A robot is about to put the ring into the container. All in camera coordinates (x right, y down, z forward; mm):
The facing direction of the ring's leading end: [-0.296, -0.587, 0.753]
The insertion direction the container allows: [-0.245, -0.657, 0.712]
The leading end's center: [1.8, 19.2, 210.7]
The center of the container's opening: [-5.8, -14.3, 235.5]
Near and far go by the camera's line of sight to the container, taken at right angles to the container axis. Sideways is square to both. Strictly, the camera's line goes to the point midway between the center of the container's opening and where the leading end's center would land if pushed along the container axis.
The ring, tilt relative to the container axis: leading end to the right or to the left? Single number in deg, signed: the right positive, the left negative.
-4
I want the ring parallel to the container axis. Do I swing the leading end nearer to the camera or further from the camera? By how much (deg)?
4° nearer
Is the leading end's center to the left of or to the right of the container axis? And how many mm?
4.4 mm left
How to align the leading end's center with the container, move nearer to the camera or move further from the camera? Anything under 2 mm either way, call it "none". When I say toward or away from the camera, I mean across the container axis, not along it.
nearer
